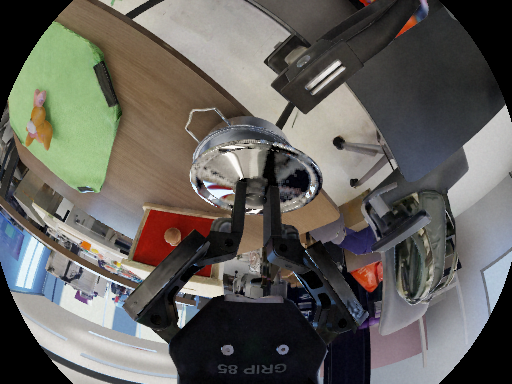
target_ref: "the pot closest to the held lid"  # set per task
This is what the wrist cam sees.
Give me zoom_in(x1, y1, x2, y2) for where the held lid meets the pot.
zoom_in(80, 0, 350, 270)
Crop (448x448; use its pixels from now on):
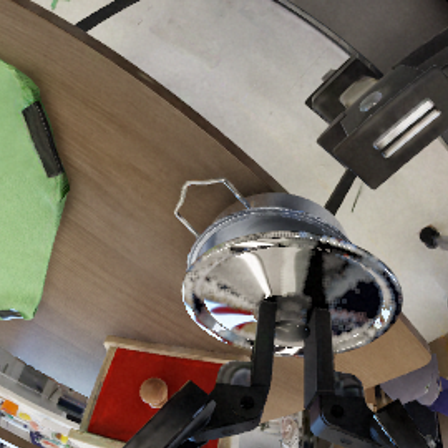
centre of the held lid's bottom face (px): (291, 307)
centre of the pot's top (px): (274, 287)
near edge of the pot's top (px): (279, 207)
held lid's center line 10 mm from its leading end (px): (290, 327)
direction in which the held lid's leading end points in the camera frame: [0.05, -0.87, 0.50]
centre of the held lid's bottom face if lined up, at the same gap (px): (269, 325)
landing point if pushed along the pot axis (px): (293, 269)

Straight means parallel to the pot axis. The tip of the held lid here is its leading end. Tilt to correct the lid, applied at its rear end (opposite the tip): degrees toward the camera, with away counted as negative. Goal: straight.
10°

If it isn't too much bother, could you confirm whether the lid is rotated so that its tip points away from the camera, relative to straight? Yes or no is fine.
No

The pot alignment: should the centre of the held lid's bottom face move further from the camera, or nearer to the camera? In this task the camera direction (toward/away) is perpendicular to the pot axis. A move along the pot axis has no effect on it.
further

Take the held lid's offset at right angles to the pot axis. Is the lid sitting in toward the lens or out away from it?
in
